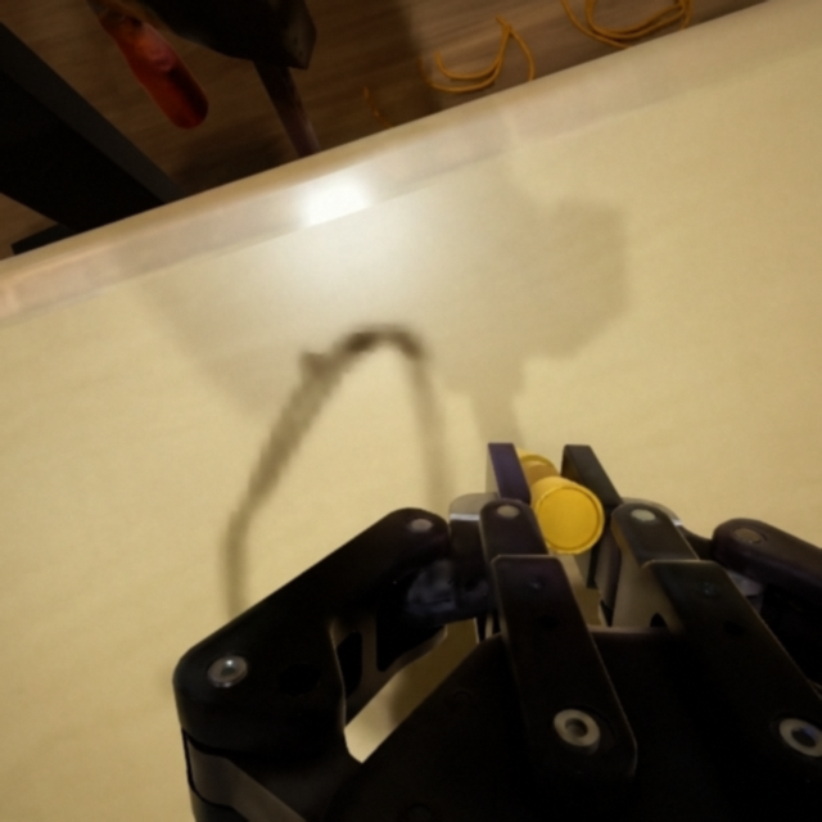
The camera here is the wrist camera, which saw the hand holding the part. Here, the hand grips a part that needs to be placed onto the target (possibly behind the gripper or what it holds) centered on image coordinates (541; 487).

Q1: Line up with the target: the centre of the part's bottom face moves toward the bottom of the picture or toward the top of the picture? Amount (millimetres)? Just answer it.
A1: Up, 4.1 mm
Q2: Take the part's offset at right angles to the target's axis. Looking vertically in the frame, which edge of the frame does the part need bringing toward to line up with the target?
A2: The top edge
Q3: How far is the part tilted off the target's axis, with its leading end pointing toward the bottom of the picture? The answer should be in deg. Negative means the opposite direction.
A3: +0.1
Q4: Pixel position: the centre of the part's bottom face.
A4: (554,508)
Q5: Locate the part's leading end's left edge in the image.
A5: (521,508)
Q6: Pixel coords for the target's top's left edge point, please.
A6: (518,486)
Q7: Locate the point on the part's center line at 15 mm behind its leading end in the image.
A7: (568,519)
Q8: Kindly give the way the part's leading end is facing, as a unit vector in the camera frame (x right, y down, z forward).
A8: [0.04, 0.02, 1.00]
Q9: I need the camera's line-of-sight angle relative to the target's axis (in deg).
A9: 12.3°
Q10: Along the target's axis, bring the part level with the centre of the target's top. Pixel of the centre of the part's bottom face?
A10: (546,503)
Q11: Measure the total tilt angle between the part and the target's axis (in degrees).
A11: 0.2°
